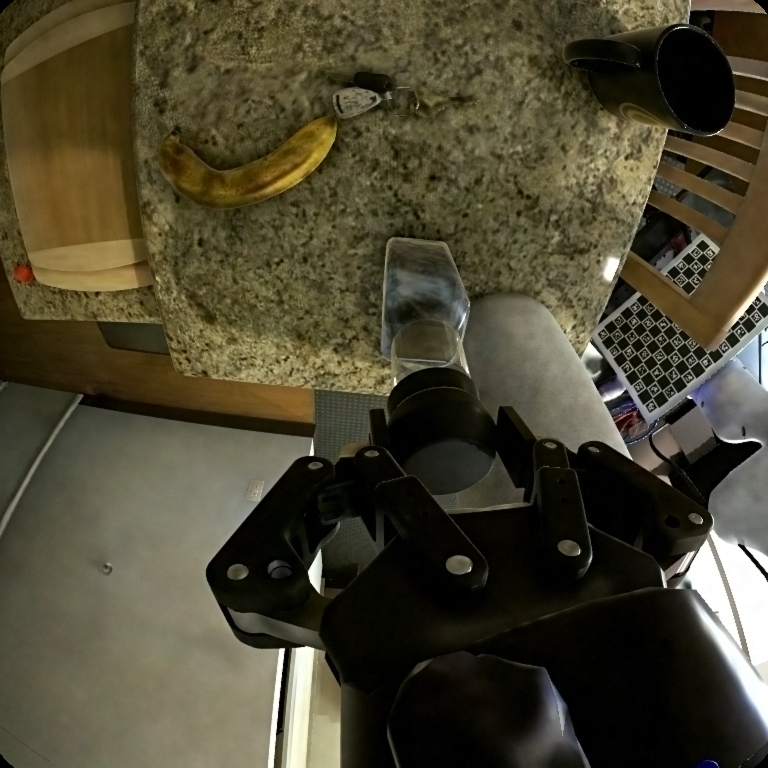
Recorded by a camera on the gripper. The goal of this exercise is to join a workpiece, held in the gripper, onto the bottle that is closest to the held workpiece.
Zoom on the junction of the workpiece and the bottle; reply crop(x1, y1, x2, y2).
crop(310, 340, 480, 510)
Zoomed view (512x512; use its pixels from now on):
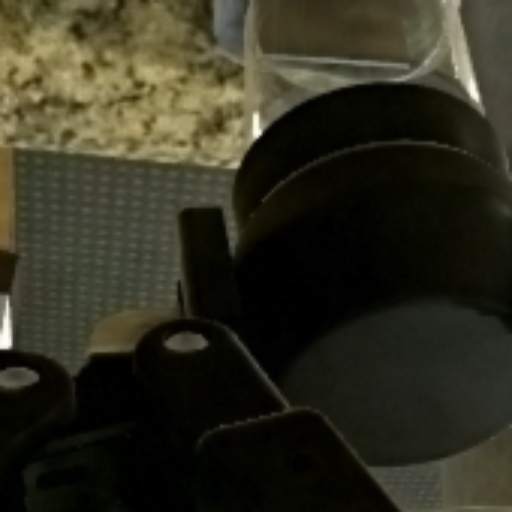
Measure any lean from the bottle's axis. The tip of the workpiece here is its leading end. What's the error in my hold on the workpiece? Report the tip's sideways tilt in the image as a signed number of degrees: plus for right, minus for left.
-4°
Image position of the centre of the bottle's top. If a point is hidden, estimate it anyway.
(368,157)
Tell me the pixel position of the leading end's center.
(371,192)
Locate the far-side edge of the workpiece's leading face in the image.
(382,285)
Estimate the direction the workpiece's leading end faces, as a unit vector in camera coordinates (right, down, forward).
[-0.04, -0.63, 0.77]
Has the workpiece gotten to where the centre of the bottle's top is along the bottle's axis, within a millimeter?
No
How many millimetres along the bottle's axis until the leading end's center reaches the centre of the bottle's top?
11.1 mm
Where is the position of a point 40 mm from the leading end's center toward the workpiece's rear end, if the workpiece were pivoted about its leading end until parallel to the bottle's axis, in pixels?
(392,384)
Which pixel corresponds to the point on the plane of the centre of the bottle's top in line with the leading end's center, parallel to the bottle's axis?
(366,149)
